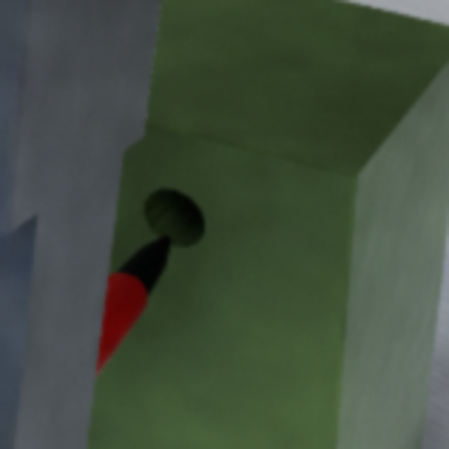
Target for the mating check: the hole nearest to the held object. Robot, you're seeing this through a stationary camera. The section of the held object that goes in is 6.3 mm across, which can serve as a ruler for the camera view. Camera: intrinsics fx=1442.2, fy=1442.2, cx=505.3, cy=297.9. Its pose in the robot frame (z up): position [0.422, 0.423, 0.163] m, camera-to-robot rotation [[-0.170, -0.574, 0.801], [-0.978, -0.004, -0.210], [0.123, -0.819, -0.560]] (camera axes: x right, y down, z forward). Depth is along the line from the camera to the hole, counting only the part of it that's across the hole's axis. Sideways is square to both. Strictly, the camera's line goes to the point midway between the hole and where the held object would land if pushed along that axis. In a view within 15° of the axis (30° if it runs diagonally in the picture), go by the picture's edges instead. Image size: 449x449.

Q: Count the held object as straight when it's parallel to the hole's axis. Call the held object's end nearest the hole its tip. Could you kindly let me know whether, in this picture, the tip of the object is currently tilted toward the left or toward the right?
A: The tip is tilted toward the left.
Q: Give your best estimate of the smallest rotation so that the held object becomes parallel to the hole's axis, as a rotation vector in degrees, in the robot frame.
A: [0, 0, -4]
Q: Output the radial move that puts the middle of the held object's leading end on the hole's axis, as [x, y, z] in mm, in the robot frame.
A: [-0.1, -0.2, 2.2]
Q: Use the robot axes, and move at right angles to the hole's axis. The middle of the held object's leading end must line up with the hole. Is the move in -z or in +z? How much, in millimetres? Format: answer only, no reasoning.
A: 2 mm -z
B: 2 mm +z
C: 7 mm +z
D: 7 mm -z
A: B
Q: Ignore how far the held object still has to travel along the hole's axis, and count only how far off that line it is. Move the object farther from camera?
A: No
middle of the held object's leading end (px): (167, 239)
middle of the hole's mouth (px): (174, 218)
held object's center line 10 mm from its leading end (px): (134, 281)
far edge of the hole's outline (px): (156, 236)
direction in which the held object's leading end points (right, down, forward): [0.20, -0.54, 0.82]
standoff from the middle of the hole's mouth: 2 mm
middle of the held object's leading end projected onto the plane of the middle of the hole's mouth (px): (173, 233)
